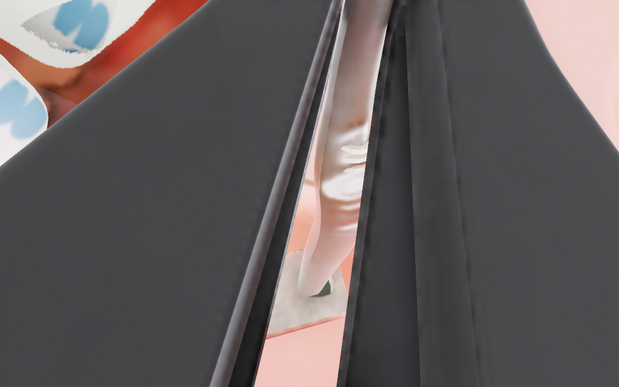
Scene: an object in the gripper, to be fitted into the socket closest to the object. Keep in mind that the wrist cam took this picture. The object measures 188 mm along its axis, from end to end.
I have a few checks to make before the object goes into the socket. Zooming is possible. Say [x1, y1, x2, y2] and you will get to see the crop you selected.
[280, 230, 380, 330]
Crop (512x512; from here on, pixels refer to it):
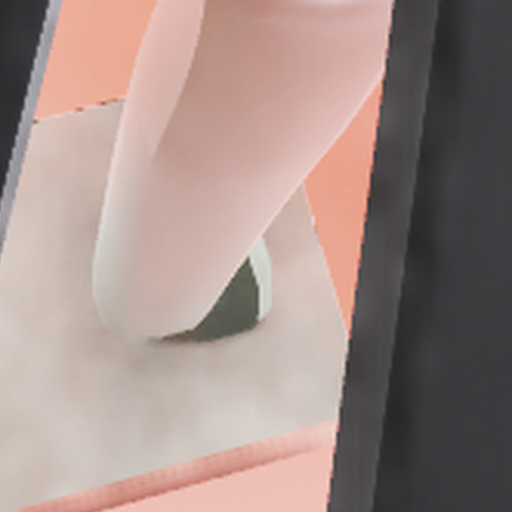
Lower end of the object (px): x=151, y=286
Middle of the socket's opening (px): x=195, y=275
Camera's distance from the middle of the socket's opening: 20.2 cm
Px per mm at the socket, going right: 14.5

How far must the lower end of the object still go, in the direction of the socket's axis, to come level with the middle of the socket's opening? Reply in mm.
Unclear when looking along the axis: about 1 to 22 mm. A side view would settle it.
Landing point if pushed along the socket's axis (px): x=148, y=296

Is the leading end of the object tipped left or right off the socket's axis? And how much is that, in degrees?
1.5 degrees left

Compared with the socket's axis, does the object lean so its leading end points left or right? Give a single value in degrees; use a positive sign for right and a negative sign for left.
-1.5

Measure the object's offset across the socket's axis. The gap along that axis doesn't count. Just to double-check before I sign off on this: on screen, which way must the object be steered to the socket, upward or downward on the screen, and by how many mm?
Upward, 1 mm

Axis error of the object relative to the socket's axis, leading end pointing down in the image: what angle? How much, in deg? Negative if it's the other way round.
3.9

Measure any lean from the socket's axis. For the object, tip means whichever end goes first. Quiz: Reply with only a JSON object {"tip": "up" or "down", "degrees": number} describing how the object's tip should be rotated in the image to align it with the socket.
{"tip": "up", "degrees": 3.9}
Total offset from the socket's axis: 4 mm
